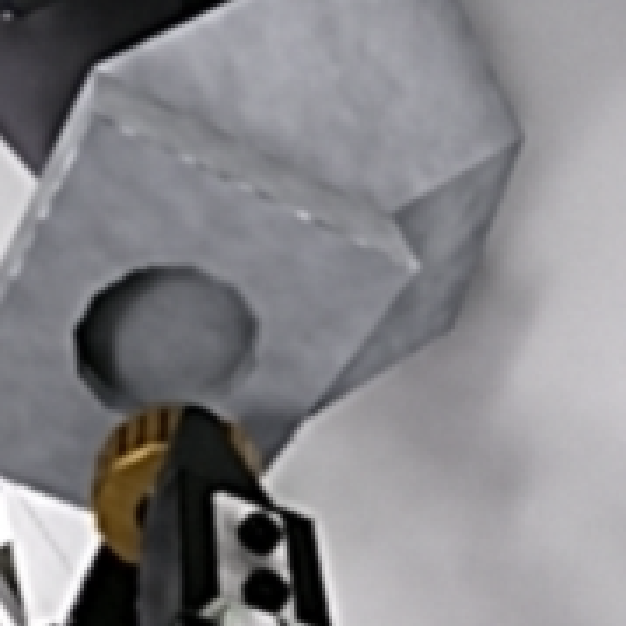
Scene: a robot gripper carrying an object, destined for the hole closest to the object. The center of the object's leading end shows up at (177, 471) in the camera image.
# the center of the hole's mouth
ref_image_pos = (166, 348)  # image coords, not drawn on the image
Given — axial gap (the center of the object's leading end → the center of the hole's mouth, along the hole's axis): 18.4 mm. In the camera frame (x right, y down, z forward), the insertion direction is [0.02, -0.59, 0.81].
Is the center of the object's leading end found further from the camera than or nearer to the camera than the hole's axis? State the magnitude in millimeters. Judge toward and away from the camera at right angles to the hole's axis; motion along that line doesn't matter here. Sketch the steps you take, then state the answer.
Leading end at (177, 471), hole at (166, 348)
Gap along the axis ≈ 18.4 mm
Pushed straight in, it lands at (172, 411)
Its miss has a component of 62.7 px further from the camera
Scale that way ≈ 4.52 px/mm
Offset = 62.7 / 4.52 = 13.9 mm
So: further, 13.9 mm
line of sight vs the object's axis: 37 deg
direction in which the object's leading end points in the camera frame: [0.08, -0.58, 0.81]
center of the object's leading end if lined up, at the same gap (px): (171, 406)
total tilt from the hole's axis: 4 deg
